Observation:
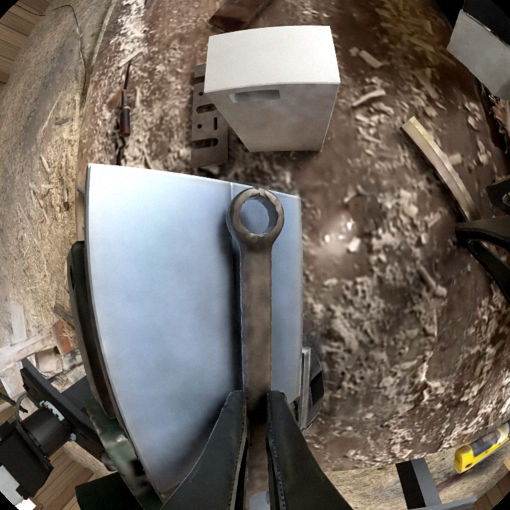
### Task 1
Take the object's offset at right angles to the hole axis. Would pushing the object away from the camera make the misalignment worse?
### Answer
No
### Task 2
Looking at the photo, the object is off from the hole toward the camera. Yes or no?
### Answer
Yes
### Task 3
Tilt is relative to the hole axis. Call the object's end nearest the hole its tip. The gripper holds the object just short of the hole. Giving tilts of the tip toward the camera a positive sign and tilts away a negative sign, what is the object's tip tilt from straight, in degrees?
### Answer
-7°
